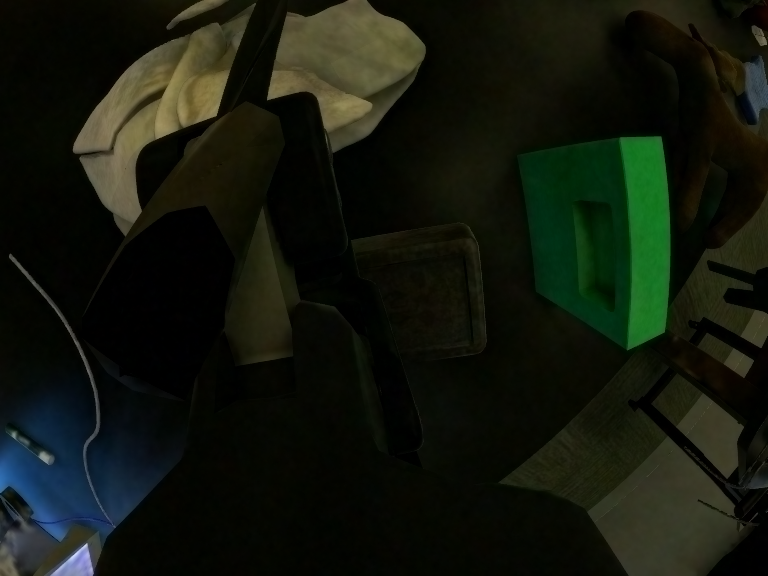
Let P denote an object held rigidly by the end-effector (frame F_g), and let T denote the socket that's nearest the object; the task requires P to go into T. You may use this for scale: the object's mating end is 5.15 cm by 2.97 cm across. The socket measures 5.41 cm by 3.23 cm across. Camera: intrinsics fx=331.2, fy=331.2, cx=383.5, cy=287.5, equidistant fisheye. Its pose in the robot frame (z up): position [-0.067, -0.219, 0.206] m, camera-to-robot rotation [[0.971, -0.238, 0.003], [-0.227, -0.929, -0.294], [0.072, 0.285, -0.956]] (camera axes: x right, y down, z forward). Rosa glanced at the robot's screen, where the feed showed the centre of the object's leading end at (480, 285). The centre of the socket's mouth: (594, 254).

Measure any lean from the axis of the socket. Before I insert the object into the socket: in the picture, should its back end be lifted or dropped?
Dropped
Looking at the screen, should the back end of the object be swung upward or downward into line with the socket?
downward
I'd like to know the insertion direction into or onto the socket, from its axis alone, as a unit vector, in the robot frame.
[1.00, 0.00, 0.00]
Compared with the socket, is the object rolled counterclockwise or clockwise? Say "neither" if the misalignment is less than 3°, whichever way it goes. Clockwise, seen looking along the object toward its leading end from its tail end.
Clockwise
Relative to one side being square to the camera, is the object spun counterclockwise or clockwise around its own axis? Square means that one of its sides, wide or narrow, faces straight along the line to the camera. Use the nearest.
Clockwise
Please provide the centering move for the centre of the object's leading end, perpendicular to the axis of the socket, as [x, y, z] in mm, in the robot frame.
[0.0, -1.8, -5.5]
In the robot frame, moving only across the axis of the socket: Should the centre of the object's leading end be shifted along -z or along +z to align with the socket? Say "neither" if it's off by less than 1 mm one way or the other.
-z
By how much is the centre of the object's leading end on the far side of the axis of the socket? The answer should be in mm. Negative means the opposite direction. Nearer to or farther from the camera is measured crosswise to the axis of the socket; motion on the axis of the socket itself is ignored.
-5.8
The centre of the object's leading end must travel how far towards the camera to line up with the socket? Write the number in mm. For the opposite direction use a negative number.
-5.8
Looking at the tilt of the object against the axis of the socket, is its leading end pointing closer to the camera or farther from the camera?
Closer
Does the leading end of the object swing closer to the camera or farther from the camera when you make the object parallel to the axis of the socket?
Farther
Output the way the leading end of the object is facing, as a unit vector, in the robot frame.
[0.98, -0.04, 0.20]
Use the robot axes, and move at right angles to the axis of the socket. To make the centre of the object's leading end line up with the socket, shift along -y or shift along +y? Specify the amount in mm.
1.8 mm -y
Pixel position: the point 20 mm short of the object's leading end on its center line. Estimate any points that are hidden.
(434, 291)
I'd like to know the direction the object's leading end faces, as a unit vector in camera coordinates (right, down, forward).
[0.97, -0.14, -0.18]
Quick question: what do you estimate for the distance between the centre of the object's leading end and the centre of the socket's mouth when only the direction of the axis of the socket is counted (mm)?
66.4
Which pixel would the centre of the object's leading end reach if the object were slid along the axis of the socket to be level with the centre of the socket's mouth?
(601, 253)
